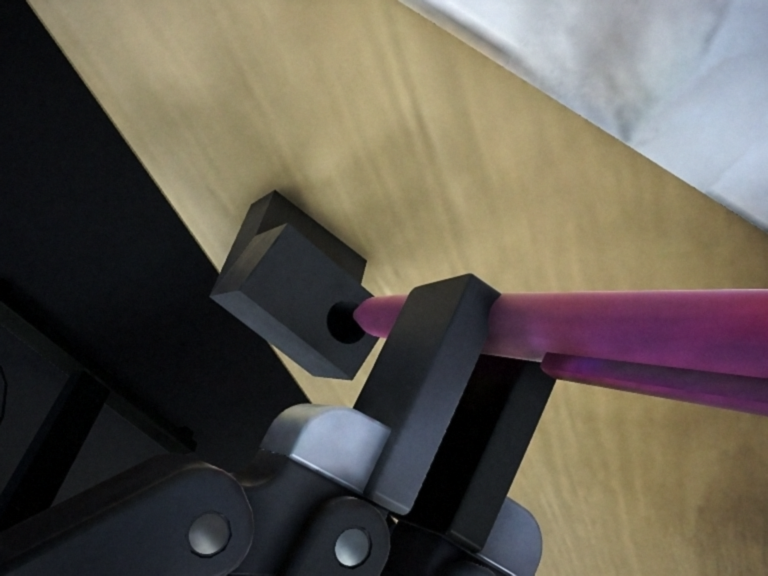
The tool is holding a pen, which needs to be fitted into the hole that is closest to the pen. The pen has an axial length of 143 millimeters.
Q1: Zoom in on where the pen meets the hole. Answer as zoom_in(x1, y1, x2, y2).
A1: zoom_in(250, 240, 430, 420)
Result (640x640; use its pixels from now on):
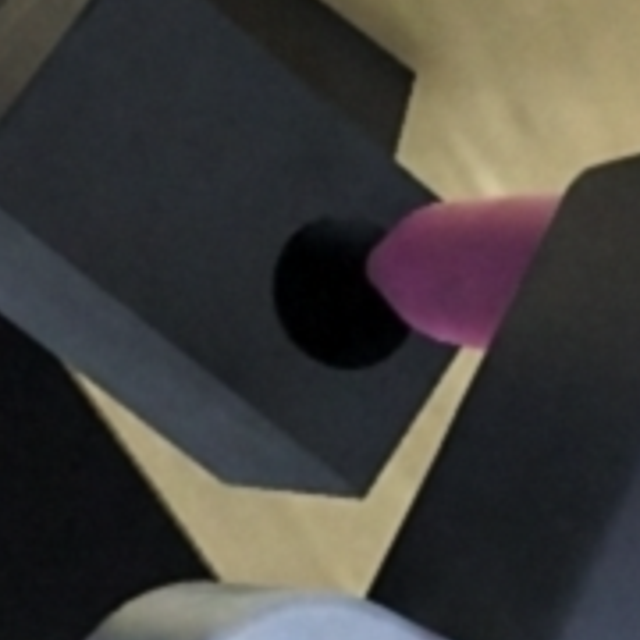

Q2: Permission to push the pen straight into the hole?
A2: Not yet. Tilt the pen's rear end 3 degrees toward the top of the picture and 7 degrees away from the viewer, pivoting on its leading end. Shift the pen 1.6 mm toward the bottom of the picture and 1.7 mm away from the viewer. Then push it straight in.
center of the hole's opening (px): [346, 292]
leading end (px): [384, 267]
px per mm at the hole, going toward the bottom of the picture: 13.3
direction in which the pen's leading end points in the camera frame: [-0.37, 0.01, 0.93]
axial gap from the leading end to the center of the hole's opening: 10.2 mm
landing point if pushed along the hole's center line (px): [324, 271]
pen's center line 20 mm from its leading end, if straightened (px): [520, 257]
